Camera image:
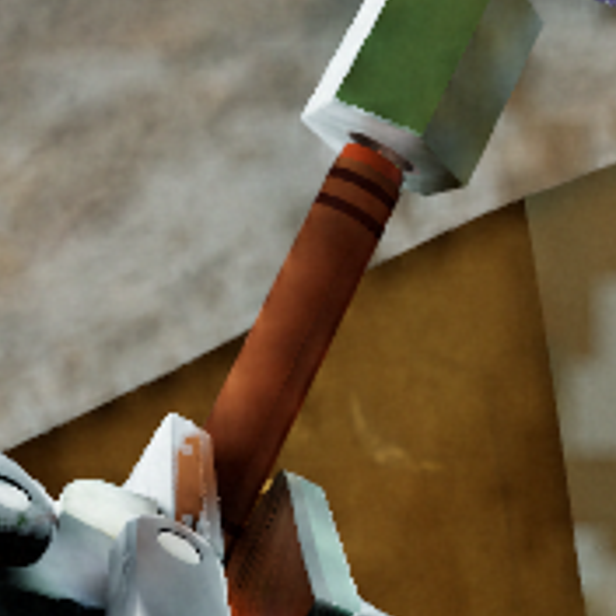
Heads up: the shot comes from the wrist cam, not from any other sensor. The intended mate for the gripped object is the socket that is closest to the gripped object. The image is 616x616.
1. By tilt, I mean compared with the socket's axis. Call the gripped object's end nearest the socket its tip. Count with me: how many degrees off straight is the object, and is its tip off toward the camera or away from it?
4 degrees, away from the camera.
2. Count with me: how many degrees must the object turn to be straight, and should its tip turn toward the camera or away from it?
4 degrees, toward the camera.
